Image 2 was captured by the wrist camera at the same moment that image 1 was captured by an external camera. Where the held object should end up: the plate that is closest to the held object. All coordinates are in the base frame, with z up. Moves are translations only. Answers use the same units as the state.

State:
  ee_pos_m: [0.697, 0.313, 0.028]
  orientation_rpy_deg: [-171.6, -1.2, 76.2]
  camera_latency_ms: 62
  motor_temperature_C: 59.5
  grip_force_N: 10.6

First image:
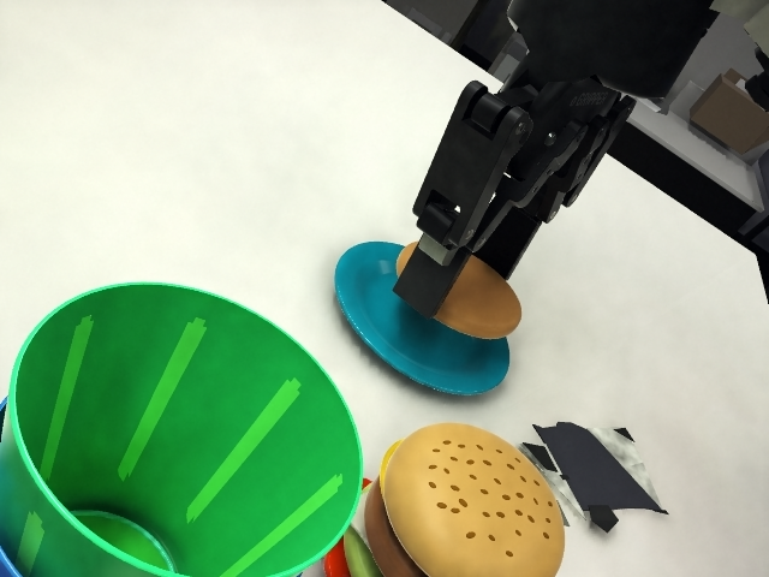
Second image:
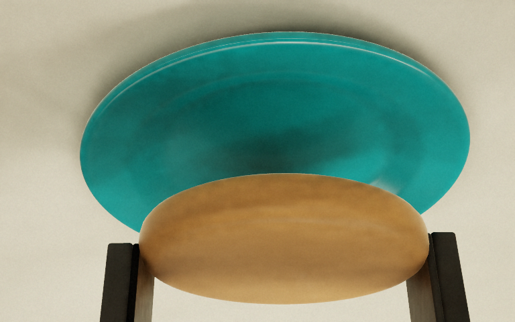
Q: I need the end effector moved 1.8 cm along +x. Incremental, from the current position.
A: [0.018, 0.000, 0.000]
